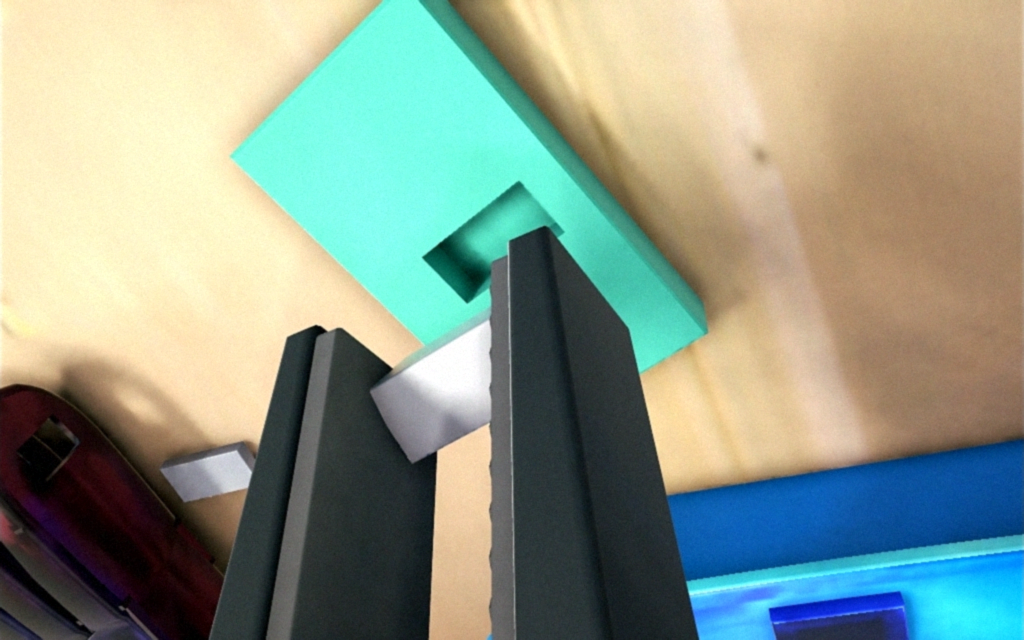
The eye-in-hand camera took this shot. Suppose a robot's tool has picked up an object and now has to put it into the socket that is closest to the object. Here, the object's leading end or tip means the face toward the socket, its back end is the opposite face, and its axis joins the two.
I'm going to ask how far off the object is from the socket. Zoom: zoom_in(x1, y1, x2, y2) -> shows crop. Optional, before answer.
zoom_in(300, 110, 700, 510)
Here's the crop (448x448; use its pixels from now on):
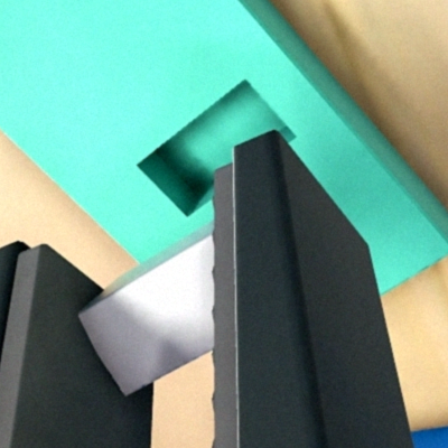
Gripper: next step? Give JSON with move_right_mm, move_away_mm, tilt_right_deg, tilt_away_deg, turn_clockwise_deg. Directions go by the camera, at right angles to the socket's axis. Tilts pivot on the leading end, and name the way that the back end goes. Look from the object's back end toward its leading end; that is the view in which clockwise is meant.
{"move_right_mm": -3.6, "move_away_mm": 1.4, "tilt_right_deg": 13, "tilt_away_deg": 10, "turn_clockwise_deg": -4}
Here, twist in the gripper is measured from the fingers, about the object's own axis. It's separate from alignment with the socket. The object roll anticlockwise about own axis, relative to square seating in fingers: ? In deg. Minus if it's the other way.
9
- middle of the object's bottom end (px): (210, 274)
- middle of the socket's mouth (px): (214, 151)
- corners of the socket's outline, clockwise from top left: (136, 165), (245, 78), (296, 136), (187, 217)
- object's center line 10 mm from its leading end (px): (178, 308)
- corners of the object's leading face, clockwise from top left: (117, 277), (258, 192), (309, 271), (166, 349)
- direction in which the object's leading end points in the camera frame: [0.29, -0.30, 0.91]
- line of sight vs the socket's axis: 27 degrees
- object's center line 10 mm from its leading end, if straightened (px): (196, 330)
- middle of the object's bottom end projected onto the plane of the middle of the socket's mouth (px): (242, 150)
